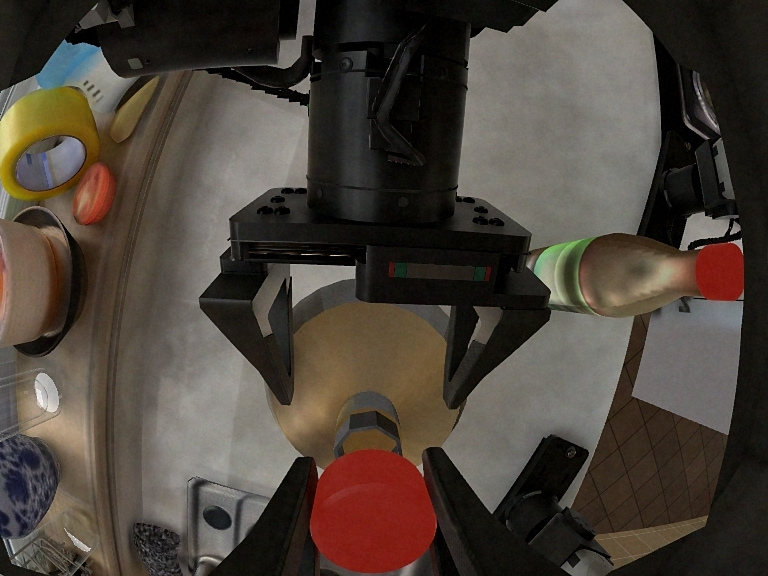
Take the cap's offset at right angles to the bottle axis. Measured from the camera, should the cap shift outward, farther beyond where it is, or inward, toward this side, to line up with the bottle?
Outward
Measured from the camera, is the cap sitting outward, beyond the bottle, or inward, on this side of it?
Inward
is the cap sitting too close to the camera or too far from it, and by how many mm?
too close to the camera, 2.5 mm
